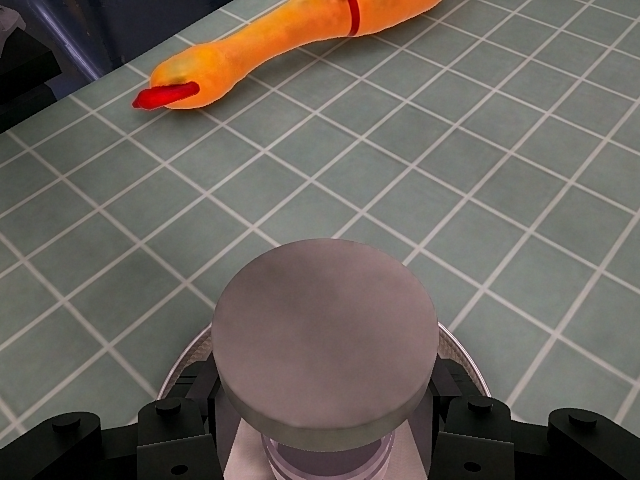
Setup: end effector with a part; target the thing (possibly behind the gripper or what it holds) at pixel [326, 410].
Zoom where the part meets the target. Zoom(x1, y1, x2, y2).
zoom(120, 120, 480, 480)
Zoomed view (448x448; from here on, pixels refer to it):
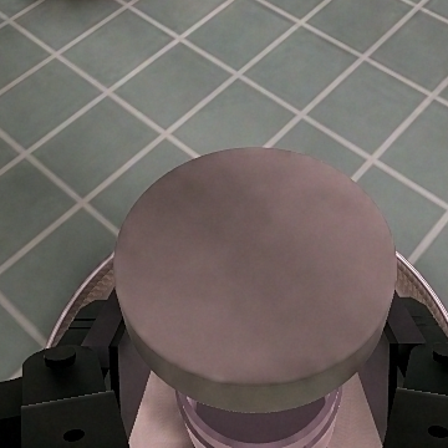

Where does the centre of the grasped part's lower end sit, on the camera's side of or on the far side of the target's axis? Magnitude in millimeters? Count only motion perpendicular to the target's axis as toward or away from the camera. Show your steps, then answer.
Lower end at [254, 281], target at [257, 361]
Gap along the axis ≈ 56.8 mm
Pushed straight on, it lands at [259, 378]
Its miss has a component of 16.3 px towards the camera
Scale that way ≈ 3.7 px/mm
Offset = 16.3 / 3.7 = 4.4 mm
Final answer: camera's side, 4.4 mm

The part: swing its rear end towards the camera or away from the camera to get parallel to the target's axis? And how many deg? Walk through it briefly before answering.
If it were straight, the part would be seen about 27° from end-on
It's seen about 32° from end-on
Its rear end leans 32 - 27 = 5° away from the camera, so its lower end points towards the camera
Final answer: towards, 5°

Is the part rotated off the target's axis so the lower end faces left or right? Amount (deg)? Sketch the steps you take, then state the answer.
Lower end at [254, 281]
10 mm back along its center line: [254, 252]
If it were straight, that would be at [253, 256]
The difference has a component of 1.1 px right
At about 5.32 px/mm, that's 1.1 / 5.32 = 0.2 mm
Its rear end leans asin(0.2 / 10) = 1° that way, so its lower end points left
Final answer: left, 1°
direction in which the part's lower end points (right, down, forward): [0.01, 0.69, 0.73]
